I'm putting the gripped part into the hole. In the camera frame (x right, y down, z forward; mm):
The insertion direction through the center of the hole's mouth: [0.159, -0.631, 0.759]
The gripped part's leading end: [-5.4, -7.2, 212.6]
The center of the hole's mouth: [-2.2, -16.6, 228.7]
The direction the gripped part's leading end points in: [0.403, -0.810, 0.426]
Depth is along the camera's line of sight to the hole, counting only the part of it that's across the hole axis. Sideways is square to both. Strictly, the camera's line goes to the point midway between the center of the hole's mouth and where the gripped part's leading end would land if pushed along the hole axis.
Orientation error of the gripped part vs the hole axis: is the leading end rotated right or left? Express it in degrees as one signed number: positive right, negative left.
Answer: 10
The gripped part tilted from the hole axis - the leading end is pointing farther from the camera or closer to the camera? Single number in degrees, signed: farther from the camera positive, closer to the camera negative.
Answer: -24
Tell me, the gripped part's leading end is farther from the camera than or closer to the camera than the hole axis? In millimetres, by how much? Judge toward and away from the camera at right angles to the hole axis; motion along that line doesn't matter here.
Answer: 2.9 mm closer
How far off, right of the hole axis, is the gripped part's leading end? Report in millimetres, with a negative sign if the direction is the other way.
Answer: -1.0
